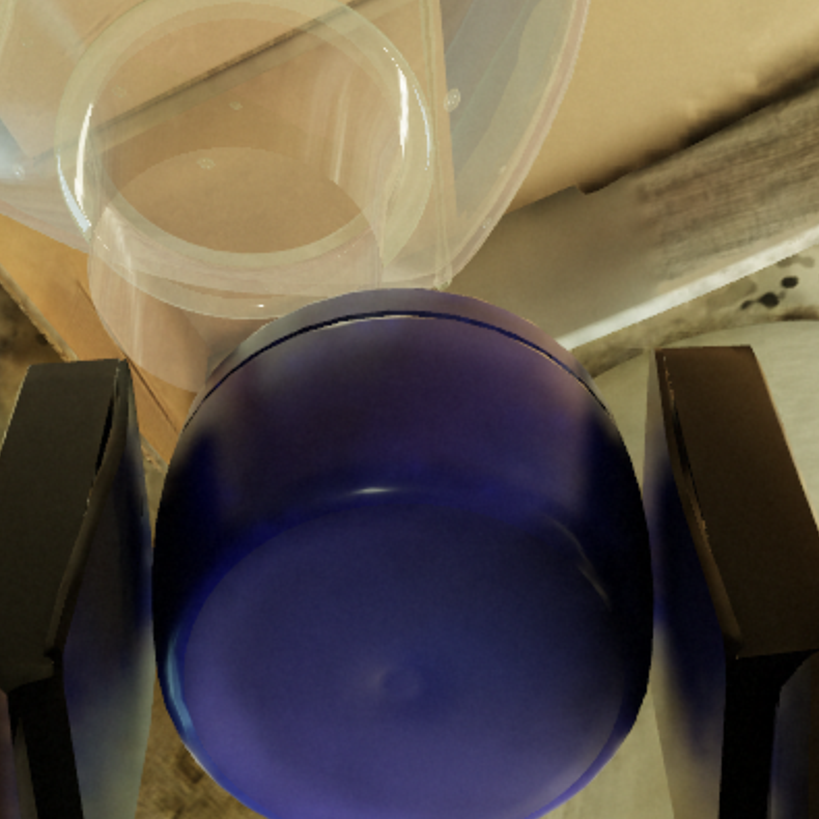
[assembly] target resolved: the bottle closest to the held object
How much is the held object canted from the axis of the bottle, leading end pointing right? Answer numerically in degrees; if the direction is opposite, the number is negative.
1
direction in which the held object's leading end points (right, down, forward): [0.04, -0.56, 0.83]

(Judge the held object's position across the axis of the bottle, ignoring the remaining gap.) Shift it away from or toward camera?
Away
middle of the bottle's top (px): (234, 279)
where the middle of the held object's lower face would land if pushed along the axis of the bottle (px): (391, 271)

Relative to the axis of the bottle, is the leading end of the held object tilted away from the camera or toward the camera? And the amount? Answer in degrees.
away, 5 degrees

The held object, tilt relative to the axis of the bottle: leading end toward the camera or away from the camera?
away
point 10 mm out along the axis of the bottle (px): (228, 353)
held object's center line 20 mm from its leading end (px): (402, 666)
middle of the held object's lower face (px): (397, 478)
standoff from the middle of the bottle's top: 26 mm
